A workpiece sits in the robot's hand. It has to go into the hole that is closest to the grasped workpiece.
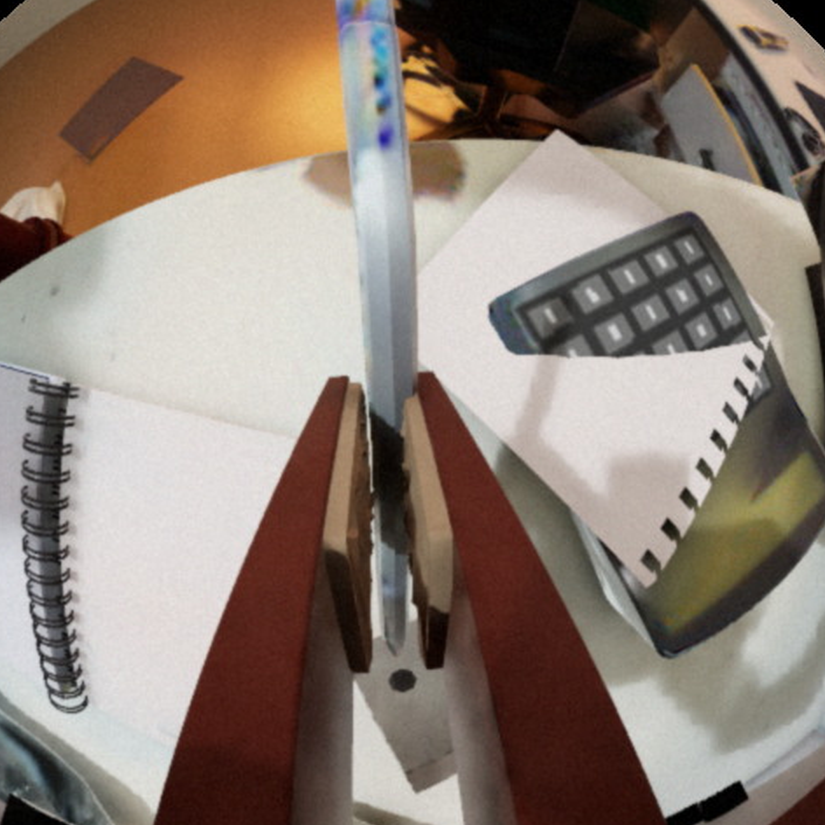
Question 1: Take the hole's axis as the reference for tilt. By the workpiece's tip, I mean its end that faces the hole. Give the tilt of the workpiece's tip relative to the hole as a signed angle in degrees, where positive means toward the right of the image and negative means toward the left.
-5°
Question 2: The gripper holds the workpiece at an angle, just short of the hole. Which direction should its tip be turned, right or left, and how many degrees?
Right, 5 degrees
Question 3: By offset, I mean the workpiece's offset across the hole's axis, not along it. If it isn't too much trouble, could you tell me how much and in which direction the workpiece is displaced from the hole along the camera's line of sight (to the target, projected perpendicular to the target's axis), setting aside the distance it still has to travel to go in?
3 mm away from the camera
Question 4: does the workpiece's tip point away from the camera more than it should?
yes
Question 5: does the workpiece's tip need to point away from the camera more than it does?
no
